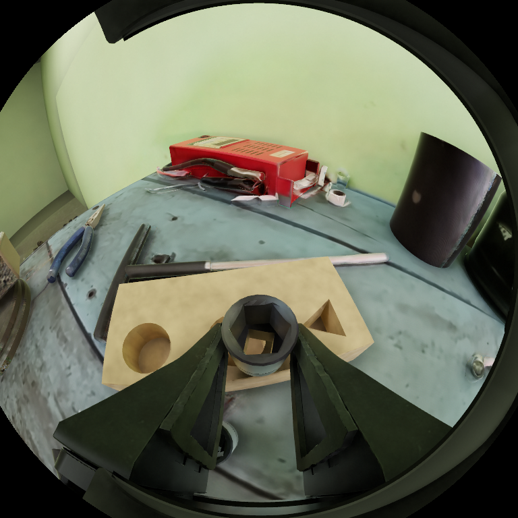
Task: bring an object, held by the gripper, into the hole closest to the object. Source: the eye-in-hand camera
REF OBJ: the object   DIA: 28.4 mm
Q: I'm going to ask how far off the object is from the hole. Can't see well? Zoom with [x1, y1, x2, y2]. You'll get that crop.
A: [160, 250, 350, 440]
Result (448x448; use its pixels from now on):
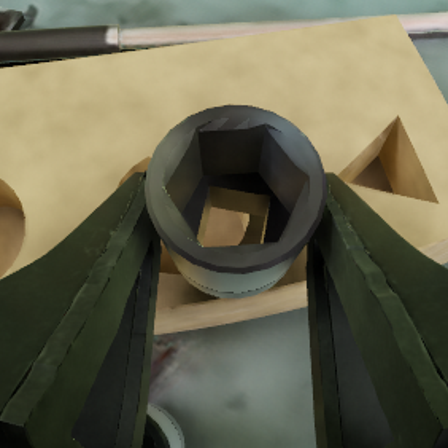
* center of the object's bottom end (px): (232, 237)
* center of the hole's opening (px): (179, 208)
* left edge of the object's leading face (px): (169, 242)
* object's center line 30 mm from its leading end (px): (235, 198)
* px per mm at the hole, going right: 4.1
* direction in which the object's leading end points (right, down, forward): [-0.01, 0.63, 0.78]
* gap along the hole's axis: 4 mm
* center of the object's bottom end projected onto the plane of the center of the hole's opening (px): (232, 243)

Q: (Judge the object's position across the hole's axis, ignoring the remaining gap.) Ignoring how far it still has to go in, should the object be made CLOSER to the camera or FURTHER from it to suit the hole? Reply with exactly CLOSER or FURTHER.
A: FURTHER

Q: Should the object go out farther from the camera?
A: Yes

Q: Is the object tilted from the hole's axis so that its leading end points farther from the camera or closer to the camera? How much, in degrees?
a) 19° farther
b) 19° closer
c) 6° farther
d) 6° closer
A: c

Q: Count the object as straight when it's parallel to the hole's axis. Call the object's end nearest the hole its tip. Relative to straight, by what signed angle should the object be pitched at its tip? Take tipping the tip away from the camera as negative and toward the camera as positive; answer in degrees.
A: +6°

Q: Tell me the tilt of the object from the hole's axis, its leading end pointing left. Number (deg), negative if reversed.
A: -1
